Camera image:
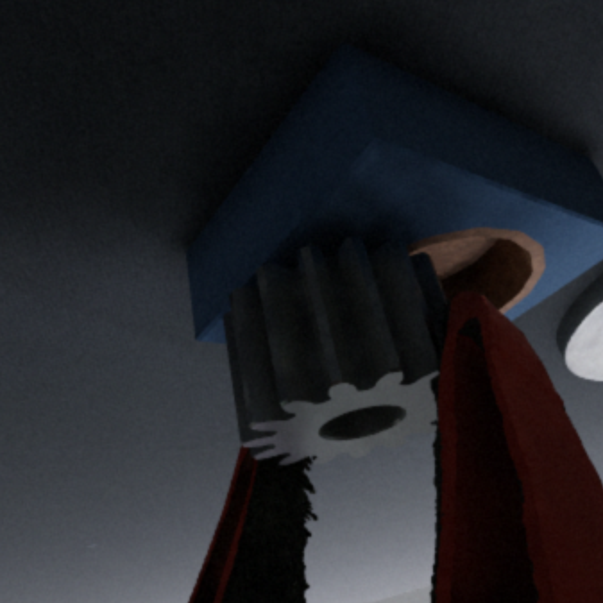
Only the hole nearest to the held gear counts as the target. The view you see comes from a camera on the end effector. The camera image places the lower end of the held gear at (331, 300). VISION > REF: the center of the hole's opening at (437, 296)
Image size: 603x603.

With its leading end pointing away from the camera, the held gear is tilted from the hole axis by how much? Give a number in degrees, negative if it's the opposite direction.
-1
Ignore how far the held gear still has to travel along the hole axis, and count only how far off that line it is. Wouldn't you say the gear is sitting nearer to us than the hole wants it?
Yes
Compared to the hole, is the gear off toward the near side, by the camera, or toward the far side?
Toward the near side, 18.3 mm.
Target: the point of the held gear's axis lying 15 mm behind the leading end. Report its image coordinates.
(349, 370)
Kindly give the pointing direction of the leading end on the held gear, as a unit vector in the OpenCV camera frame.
[-0.21, -0.82, 0.53]
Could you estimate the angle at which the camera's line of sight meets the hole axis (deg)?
63°
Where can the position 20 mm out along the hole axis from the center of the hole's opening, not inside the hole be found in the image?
(467, 379)
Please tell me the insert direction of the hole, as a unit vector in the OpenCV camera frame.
[-0.21, -0.82, 0.53]
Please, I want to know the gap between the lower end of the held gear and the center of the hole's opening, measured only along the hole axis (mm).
3.6 mm
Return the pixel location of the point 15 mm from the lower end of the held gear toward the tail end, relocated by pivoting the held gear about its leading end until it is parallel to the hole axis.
(349, 370)
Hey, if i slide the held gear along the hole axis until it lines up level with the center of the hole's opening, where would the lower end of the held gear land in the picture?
(327, 285)
